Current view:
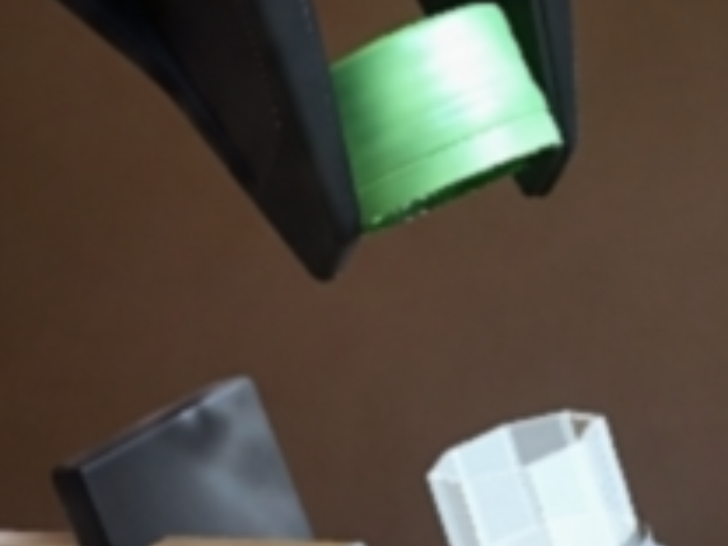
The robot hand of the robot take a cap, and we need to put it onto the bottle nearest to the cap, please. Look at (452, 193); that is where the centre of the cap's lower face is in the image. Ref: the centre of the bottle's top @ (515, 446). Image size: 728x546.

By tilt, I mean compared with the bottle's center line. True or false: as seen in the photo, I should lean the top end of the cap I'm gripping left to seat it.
False
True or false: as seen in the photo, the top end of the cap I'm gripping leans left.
True
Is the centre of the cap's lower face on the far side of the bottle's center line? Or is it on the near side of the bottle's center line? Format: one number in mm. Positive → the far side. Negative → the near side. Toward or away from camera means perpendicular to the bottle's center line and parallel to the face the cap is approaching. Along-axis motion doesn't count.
-4.2
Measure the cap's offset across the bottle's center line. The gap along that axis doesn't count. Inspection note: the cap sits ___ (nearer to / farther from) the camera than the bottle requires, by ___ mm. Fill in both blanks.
Nearer to, 4.2 mm
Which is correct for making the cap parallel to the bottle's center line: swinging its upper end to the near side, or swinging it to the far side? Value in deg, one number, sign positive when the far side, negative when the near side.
-12
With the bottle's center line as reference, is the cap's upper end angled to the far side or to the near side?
Far side
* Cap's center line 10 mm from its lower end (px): (414, 106)
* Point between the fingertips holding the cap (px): (460, 210)
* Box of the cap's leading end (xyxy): [342, 143, 562, 241]
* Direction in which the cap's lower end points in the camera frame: [0.40, 0.92, 0.02]
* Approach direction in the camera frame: [0.31, 0.92, 0.24]
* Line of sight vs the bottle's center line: 75 deg
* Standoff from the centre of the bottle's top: 29.9 mm
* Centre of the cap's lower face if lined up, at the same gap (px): (433, 192)
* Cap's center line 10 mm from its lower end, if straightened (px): (423, 103)
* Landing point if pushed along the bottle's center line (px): (535, 450)
